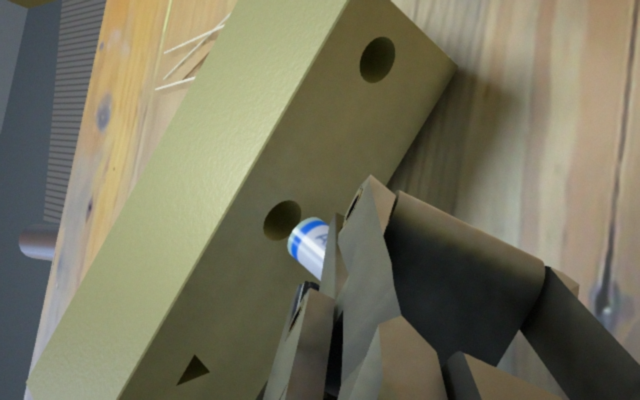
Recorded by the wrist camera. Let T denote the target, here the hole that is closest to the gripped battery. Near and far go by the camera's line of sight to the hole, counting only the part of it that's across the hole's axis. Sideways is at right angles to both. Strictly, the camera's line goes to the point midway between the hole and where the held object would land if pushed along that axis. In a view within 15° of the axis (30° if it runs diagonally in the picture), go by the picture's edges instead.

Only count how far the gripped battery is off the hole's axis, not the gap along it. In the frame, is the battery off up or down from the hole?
up
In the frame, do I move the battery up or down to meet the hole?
down
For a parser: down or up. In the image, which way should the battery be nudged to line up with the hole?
down
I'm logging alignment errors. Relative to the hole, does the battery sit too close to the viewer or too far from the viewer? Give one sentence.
It sits too close to the viewer.
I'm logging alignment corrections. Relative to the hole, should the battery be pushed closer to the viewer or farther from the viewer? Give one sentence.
It should be pushed farther from the viewer.
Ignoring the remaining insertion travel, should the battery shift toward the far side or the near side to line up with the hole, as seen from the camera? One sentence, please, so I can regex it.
It should shift toward the far side.
